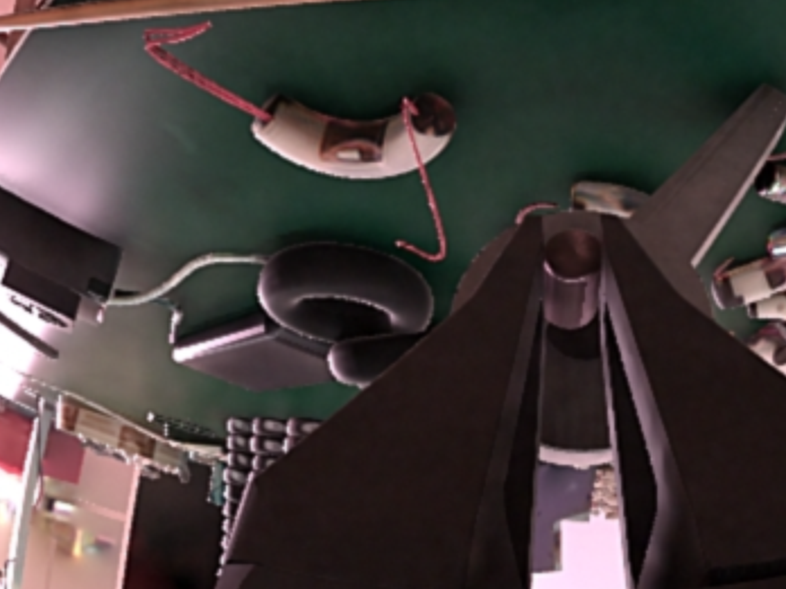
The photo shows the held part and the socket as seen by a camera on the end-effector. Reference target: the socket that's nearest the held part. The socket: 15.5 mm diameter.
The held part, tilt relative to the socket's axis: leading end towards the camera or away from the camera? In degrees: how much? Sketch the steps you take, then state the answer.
Leading end at (568, 305)
10 mm back along its center line: (571, 278)
If it were straight, that would be at (571, 286)
The difference has a component of 7.9 px away from the camera
At about 4.98 px/mm, that's 7.9 / 4.98 = 1.6 mm
Its tail end leans asin(1.6 / 10) = 9° that way, so its leading end points towards the camera
Final answer: 9° towards
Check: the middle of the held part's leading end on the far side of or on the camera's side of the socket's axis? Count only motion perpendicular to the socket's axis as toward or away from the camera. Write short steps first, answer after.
Leading end at (568, 305), socket at (584, 322)
Gap along the axis ≈ 3.3 mm
Pushed straight in, it lands at (568, 311)
Its miss has a component of 8.6 px away from the camera
Scale that way ≈ 4.64 px/mm
Offset = 8.6 / 4.64 = 1.9 mm
Final answer: Far side
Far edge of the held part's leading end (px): (573, 282)
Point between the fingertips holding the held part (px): (571, 240)
